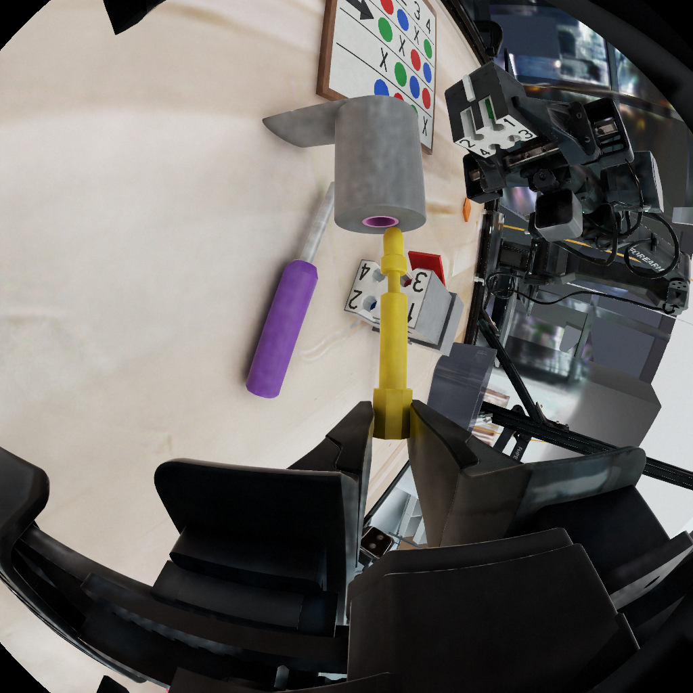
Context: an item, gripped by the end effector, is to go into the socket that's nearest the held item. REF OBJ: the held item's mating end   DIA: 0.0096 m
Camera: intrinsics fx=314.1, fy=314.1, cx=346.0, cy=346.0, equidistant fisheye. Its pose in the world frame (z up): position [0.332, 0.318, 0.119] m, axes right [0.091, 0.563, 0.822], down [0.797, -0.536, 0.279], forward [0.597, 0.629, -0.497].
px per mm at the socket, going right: 2.7

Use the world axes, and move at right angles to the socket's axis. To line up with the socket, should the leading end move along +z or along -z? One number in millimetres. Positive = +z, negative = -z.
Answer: -2.7
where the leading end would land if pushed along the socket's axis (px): [392, 224]

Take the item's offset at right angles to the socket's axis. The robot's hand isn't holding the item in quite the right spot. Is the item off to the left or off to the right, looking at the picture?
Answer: It's off to the right.
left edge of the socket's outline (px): [365, 222]

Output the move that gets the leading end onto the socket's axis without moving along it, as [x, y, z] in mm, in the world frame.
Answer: [-1.9, -4.6, -2.7]
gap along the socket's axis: 2.1 mm
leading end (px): [393, 229]

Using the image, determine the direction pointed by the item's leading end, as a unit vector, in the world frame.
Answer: [-0.74, 0.60, -0.30]

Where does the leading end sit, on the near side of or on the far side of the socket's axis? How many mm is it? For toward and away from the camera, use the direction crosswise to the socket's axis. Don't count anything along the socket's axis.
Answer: far side, 3.3 mm

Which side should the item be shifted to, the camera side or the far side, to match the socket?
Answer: The camera side, 3.3 mm.
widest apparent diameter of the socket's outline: 29 px
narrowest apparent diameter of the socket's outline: 9 px
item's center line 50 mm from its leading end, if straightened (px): [394, 364]

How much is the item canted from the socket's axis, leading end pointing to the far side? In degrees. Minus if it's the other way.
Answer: 9

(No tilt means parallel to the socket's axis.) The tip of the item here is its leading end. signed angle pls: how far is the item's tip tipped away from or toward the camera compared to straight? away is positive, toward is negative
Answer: +9°
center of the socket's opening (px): [380, 221]
